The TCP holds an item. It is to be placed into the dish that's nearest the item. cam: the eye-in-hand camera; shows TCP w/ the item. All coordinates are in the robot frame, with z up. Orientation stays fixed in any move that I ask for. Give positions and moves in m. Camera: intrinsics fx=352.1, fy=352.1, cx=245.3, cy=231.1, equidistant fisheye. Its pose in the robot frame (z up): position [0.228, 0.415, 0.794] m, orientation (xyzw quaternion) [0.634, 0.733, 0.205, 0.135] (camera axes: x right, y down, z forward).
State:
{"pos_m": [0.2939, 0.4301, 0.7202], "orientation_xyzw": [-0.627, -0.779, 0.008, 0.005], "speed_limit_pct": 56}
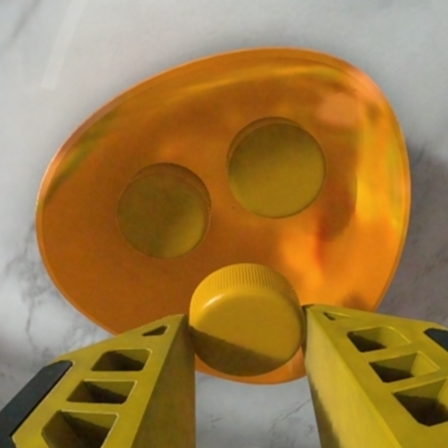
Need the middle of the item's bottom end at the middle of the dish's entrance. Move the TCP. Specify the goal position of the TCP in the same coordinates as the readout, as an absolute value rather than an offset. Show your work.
Now at [0.2939, 0.4301, 0.7202]
Move by [-0.0125, -0.0037, -0.0061]
x: 0.2939 - 0.0125 = 0.2814
y: 0.4301 - 0.0037 = 0.4264
z: 0.7202 - 0.0061 = 0.7141
Answer: [0.2814, 0.4264, 0.7141]
